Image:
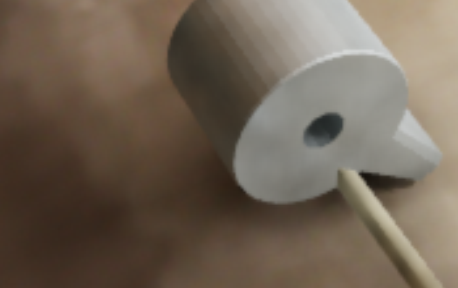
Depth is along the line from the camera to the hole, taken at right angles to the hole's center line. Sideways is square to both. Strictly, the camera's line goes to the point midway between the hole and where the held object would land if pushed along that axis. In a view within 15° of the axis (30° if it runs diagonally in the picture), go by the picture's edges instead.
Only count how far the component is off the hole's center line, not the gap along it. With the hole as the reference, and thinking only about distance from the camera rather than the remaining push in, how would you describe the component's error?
Further from the camera than the target
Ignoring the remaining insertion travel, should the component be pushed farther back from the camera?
No.
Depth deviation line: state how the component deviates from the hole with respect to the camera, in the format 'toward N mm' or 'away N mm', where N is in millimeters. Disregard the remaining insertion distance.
away 6.5 mm
